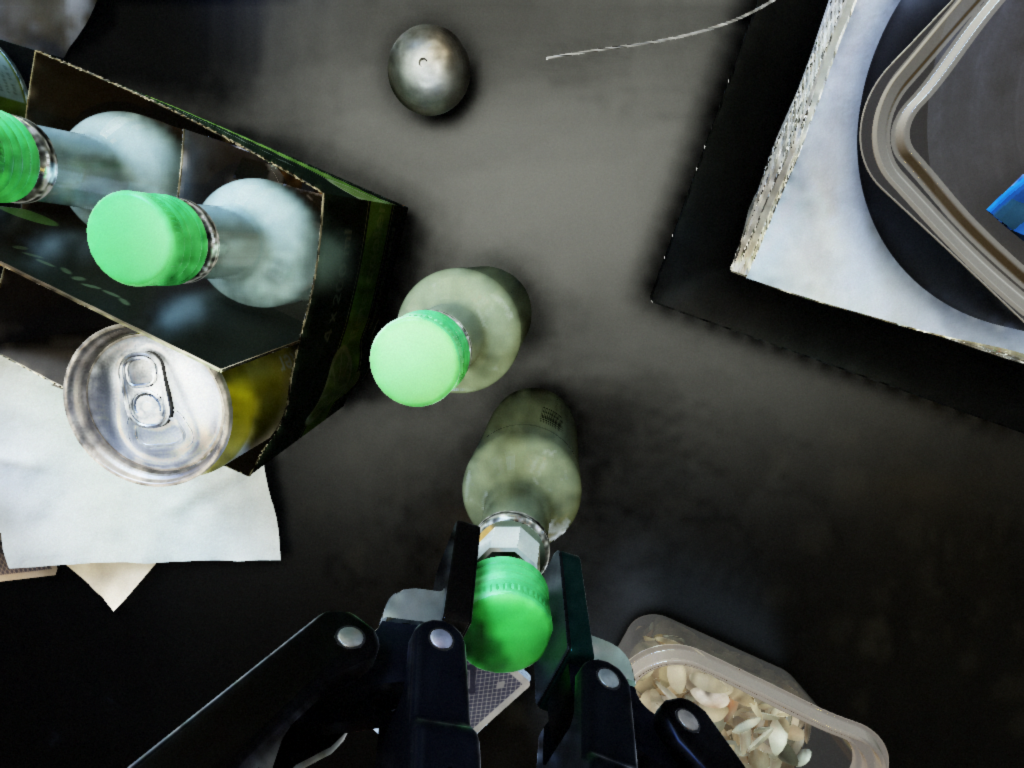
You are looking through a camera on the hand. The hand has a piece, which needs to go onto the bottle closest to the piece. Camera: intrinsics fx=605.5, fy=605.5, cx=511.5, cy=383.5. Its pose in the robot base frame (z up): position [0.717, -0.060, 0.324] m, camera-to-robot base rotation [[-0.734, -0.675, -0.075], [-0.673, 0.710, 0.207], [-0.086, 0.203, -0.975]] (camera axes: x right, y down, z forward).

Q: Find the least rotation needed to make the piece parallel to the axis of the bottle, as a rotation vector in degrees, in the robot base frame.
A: [-1, 10, 0]

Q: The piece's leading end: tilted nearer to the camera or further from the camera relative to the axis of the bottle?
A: Nearer

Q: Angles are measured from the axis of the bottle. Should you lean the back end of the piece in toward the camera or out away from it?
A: toward

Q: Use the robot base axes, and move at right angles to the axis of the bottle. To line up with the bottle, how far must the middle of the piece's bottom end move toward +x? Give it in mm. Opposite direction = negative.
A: -0.1

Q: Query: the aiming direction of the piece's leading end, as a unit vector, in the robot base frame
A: [0.17, 0.02, -0.99]

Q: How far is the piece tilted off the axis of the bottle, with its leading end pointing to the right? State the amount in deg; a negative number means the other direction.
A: -9

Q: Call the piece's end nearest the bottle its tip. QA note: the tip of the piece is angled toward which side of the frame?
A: Left
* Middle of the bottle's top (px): [504, 578]
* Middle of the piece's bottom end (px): [501, 593]
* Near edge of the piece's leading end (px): [509, 553]
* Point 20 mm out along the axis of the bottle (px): [497, 617]
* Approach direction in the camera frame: [0.09, -0.20, 0.98]
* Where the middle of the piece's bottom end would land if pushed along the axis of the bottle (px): [504, 577]
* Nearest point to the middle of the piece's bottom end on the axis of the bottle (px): [501, 593]
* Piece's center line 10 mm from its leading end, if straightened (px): [497, 613]
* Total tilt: 10 degrees
